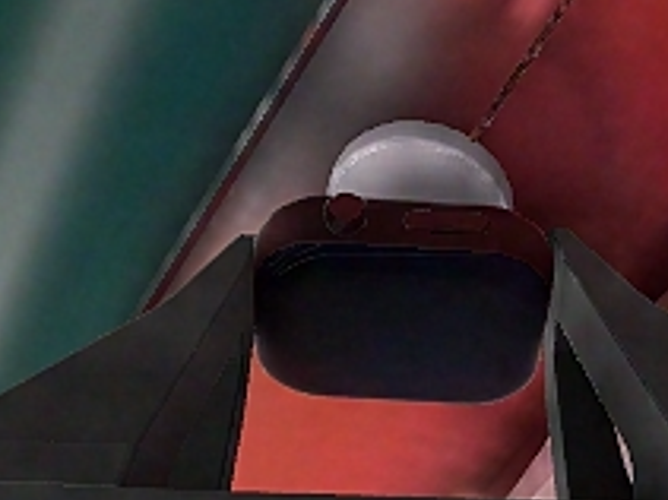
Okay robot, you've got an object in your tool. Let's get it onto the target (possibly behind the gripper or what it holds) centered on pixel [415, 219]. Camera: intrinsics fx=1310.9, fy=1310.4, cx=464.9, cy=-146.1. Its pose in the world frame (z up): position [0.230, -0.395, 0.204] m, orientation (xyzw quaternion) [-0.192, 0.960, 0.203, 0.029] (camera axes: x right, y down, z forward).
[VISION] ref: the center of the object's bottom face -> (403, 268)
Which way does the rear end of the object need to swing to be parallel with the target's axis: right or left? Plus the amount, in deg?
9° left
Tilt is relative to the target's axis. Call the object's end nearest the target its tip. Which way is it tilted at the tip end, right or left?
left
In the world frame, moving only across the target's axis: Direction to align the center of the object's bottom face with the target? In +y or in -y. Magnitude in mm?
1.7 mm -y
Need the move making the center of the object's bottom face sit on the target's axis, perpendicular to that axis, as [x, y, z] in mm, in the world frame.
[0.3, -1.7, 0.0]
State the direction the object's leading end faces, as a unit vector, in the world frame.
[0.19, -0.19, -0.96]
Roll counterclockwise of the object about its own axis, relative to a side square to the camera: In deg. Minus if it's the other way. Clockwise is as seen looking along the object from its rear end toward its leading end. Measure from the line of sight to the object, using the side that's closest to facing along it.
0
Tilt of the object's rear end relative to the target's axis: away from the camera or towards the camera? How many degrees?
13° away
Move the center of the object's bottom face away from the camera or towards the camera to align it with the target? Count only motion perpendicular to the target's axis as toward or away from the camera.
Towards
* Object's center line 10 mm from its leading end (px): (399, 326)
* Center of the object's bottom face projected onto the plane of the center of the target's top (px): (413, 228)
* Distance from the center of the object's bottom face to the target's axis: 1.7 mm
